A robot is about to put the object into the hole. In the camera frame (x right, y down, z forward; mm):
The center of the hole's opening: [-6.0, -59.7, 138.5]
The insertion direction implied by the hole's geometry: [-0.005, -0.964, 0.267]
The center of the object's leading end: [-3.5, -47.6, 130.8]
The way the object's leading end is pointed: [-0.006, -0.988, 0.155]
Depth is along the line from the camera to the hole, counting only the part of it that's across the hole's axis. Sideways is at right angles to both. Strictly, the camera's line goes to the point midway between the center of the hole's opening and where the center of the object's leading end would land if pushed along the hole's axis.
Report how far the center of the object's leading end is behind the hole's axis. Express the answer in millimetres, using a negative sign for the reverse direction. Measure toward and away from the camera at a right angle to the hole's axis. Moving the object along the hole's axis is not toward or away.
-4.3
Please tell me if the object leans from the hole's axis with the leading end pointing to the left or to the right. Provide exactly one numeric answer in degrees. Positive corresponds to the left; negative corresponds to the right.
0
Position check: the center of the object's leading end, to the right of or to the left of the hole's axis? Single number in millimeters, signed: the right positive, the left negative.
2.3
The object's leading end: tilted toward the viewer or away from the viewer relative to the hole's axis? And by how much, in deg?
7° toward
